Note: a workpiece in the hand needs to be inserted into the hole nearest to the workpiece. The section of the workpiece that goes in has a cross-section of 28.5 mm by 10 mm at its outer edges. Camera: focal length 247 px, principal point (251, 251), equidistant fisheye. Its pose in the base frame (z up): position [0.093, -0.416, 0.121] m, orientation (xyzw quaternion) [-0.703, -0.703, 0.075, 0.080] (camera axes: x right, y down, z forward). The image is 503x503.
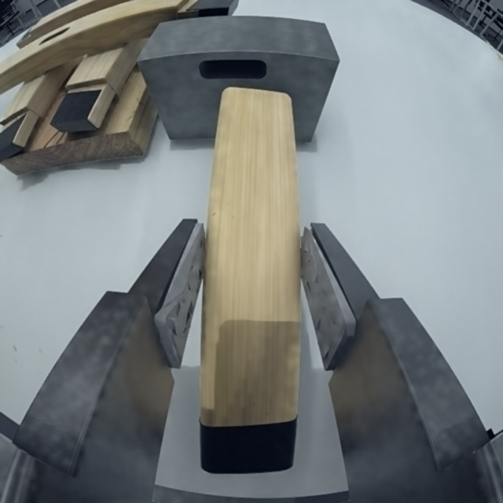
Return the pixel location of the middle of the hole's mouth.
(232, 69)

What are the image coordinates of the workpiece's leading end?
(256, 96)

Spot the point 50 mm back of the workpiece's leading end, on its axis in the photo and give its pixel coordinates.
(254, 202)

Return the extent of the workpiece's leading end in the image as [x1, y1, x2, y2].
[222, 86, 290, 107]

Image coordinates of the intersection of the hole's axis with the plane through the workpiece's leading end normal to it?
(230, 87)

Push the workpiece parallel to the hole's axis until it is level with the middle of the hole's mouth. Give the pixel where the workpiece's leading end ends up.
(257, 77)

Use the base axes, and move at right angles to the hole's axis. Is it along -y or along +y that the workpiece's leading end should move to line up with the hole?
-y

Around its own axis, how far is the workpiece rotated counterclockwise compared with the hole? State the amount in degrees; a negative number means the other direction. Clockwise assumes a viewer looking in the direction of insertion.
-6.0

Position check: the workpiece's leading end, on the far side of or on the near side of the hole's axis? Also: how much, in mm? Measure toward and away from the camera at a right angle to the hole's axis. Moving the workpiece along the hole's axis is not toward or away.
Far side, 4.1 mm

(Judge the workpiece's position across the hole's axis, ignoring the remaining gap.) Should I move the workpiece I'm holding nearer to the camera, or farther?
I should move it nearer.

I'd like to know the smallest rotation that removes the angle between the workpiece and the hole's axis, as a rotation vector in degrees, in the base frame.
[0, 1, 0]

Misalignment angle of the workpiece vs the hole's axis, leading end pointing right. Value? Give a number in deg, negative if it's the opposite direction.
-0.3

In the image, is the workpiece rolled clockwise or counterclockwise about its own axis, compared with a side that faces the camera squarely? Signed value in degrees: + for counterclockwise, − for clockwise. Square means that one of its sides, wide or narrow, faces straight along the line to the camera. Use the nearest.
-6.8

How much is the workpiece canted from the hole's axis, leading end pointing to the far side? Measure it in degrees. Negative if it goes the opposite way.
+0.6

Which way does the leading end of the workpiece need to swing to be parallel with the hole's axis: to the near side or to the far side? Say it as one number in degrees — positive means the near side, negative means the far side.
+0.6

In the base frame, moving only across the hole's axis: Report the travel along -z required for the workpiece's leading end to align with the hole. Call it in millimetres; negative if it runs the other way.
-4.9

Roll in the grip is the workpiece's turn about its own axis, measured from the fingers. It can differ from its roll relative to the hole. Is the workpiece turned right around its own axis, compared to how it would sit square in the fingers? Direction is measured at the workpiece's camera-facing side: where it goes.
Yes

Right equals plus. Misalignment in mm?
11.1 mm

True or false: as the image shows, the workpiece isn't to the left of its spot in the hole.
True
